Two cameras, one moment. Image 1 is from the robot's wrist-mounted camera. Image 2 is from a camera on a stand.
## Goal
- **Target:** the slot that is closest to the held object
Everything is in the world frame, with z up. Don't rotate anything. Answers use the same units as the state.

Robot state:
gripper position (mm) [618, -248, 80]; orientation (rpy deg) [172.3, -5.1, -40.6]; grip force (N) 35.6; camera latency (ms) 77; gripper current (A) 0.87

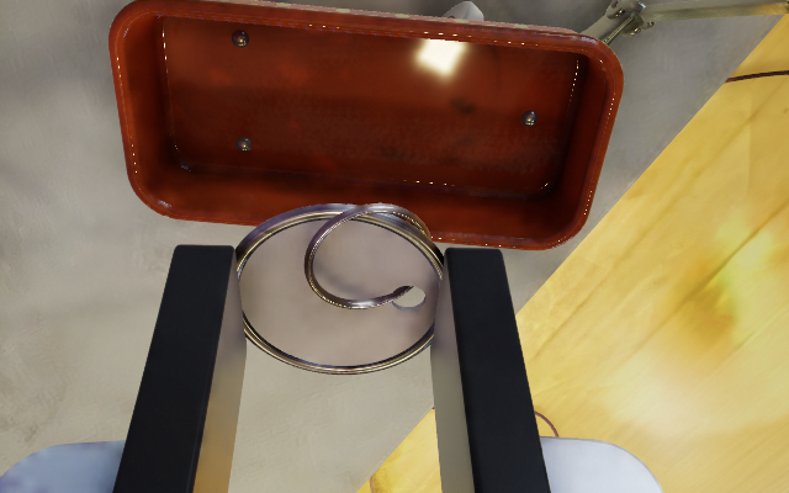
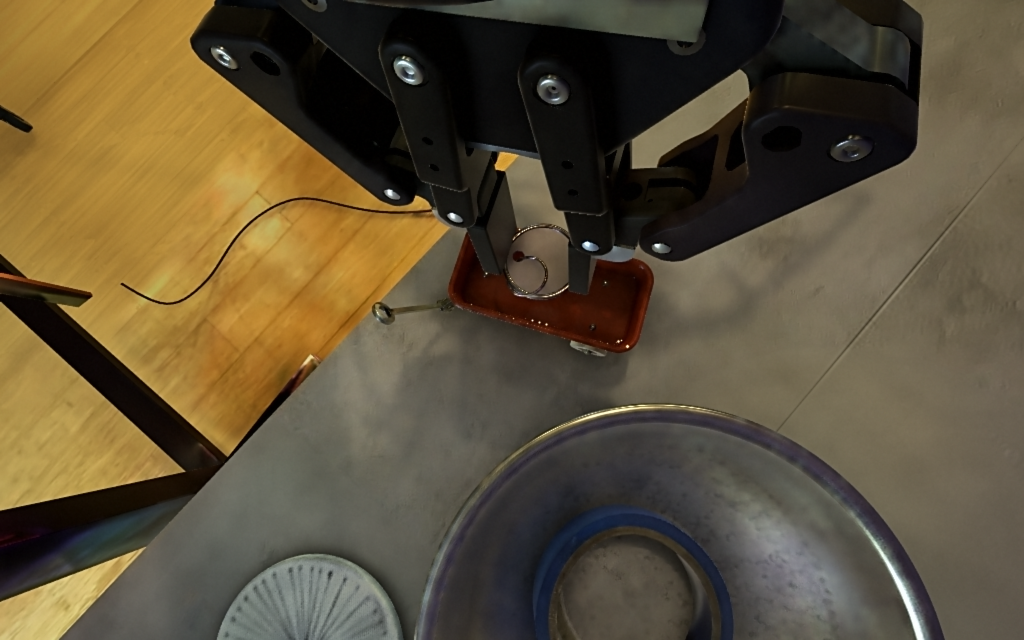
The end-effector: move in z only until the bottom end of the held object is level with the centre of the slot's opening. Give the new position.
[618, -248, 21]
